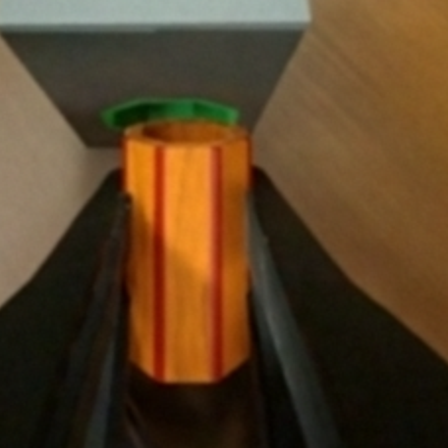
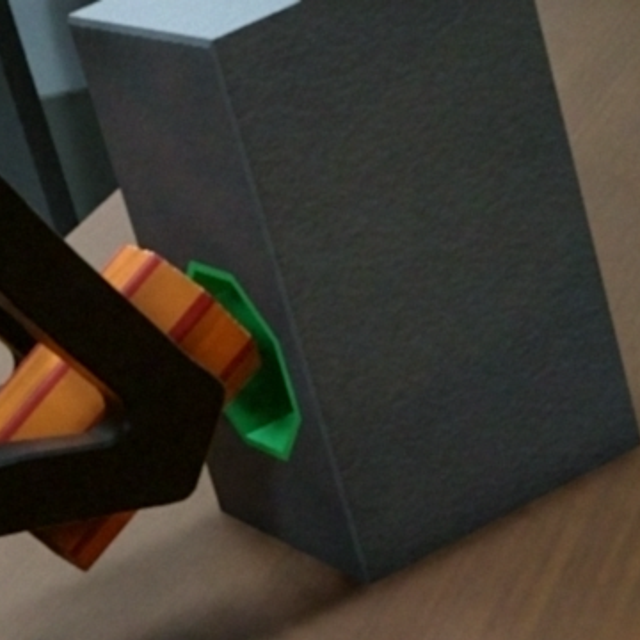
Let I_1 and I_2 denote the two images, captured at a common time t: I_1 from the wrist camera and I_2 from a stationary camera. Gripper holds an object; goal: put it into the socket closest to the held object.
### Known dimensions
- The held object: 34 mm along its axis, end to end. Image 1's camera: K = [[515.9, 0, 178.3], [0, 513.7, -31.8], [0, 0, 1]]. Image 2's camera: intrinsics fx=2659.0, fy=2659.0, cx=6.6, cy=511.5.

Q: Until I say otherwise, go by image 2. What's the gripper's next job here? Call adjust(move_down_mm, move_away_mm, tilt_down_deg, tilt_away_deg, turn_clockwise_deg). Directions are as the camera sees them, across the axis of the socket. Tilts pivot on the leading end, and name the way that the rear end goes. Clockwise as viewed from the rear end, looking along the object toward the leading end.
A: adjust(8.8, 6.7, -24, -11, 0)
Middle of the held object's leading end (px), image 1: (186, 131)
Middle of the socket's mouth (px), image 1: (170, 119)
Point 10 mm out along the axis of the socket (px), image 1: (170, 173)
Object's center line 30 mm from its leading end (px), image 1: (187, 313)
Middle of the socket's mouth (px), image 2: (238, 361)
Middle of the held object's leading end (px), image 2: (194, 303)
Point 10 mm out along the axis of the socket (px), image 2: (171, 393)
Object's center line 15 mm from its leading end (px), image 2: (115, 395)
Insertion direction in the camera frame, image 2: [0.86, -0.42, 0.28]
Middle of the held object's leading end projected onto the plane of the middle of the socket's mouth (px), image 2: (227, 288)
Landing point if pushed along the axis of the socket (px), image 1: (186, 103)
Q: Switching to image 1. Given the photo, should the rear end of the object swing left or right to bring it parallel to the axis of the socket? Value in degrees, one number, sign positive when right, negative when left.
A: 0
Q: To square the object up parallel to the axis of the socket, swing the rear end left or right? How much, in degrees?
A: 0°
